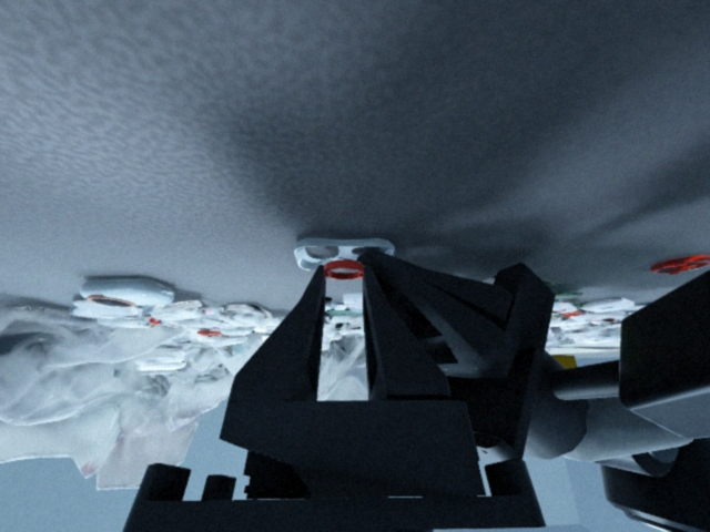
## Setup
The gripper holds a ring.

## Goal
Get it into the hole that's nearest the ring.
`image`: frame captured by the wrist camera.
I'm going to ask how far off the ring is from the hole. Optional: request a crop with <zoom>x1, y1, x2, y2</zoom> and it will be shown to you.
<zoom>210, 110, 420, 320</zoom>
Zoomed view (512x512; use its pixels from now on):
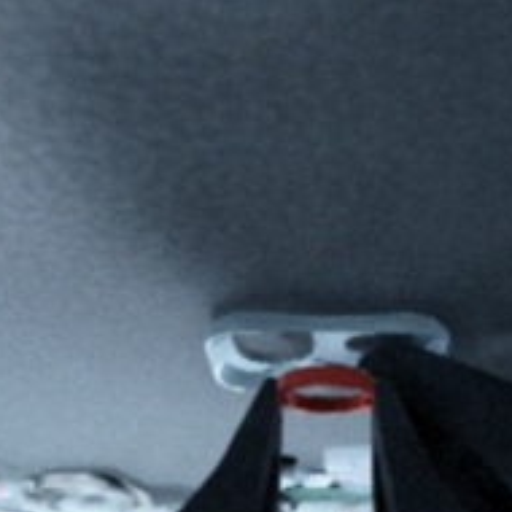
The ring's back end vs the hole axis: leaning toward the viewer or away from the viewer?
Away
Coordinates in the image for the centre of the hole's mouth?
(327, 363)
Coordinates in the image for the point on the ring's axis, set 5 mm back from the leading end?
(326, 404)
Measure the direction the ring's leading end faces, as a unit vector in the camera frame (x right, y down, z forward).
[0.00, -0.96, 0.26]
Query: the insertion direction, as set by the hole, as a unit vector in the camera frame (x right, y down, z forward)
[-0.01, -0.93, 0.36]
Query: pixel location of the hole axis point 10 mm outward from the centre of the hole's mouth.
(327, 404)
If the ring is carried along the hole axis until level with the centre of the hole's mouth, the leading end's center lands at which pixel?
(327, 360)
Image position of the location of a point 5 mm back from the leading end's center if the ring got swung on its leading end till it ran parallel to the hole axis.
(327, 404)
